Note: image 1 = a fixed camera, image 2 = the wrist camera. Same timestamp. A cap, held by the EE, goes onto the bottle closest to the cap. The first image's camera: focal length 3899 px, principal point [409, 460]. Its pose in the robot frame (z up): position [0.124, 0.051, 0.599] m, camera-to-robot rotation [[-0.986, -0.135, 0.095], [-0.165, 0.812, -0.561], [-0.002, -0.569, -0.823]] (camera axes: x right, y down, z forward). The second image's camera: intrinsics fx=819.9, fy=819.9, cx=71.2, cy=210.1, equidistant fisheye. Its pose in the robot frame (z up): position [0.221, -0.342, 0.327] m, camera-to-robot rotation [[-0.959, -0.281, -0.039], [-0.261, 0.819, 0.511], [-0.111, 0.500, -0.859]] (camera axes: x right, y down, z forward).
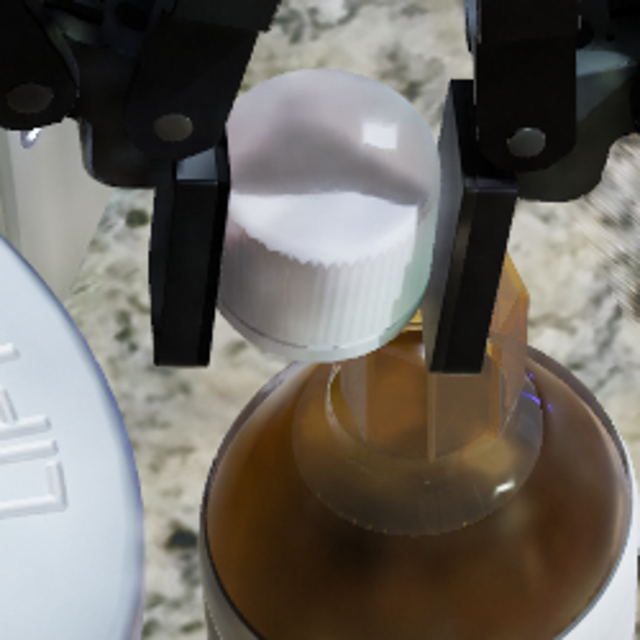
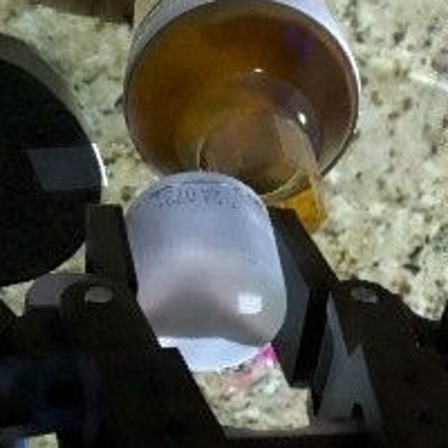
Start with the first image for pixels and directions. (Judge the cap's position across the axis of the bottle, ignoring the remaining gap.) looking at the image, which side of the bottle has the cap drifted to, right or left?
left
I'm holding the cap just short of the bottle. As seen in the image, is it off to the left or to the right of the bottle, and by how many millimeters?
To the left, 15.8 mm
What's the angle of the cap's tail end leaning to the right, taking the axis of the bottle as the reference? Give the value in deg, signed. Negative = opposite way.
4
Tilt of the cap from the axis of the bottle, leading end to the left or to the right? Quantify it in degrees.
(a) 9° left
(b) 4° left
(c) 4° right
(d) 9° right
b
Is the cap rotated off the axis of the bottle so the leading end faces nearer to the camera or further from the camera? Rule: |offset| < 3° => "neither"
Further
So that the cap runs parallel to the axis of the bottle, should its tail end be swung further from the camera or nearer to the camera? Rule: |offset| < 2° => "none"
Further
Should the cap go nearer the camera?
No
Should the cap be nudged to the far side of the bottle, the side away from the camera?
Yes
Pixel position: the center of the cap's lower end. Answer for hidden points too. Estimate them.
[316, 264]
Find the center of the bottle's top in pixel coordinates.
[434, 292]
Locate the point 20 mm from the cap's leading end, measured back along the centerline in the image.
[322, 181]
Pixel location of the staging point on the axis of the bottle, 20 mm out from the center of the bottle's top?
[434, 200]
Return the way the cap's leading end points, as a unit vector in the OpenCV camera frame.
[-0.06, 0.49, 0.87]
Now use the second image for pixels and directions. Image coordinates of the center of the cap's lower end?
[196, 234]
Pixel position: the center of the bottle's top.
[270, 209]
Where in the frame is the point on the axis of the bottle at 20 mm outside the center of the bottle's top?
[279, 261]
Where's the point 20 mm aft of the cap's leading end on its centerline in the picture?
[202, 300]
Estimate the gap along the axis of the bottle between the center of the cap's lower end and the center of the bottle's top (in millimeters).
10.0 mm
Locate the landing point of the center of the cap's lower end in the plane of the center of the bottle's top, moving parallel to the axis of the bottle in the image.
[195, 209]
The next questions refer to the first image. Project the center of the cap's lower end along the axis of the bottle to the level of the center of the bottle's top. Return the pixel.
[318, 309]
